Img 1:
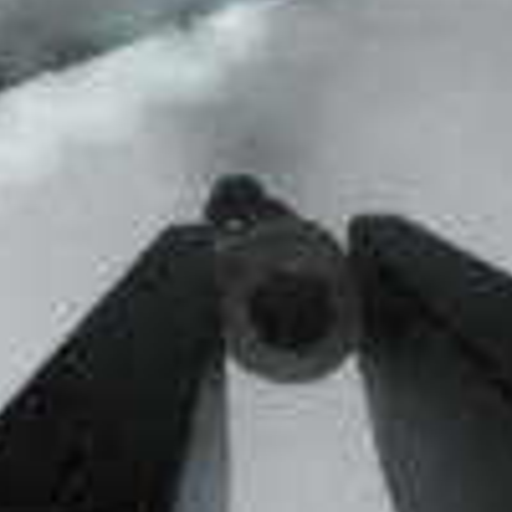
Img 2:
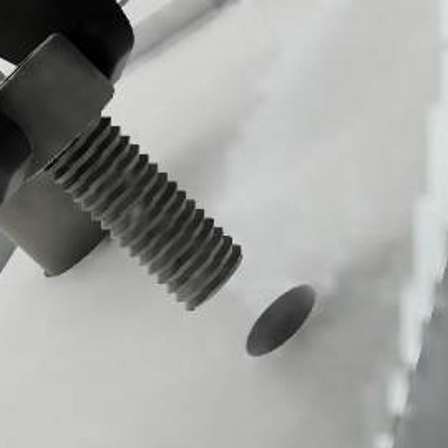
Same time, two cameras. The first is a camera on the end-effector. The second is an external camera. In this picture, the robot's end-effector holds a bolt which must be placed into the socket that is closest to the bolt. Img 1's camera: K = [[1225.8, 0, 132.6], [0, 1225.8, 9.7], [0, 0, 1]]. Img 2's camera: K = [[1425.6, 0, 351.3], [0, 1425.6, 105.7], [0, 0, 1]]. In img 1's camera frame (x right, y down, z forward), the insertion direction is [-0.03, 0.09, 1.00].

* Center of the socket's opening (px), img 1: (245, 212)
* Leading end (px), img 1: (263, 236)
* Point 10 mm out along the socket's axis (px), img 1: (257, 219)
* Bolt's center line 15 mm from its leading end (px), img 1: (276, 270)
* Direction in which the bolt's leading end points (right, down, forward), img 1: [0.03, -0.03, 1.00]
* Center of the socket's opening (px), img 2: (280, 319)
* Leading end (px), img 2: (216, 281)
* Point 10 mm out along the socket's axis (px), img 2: (213, 253)
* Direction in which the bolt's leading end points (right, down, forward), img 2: [0.68, 0.71, 0.20]
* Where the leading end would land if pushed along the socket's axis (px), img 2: (264, 327)
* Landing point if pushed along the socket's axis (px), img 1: (254, 230)
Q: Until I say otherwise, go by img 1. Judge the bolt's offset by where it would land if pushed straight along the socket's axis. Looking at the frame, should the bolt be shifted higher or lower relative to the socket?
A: Higher
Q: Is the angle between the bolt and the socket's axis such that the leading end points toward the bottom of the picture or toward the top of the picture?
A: Up
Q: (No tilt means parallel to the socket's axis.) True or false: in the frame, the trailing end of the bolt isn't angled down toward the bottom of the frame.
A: False
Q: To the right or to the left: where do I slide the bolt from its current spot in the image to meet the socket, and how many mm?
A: To the left, 1 mm
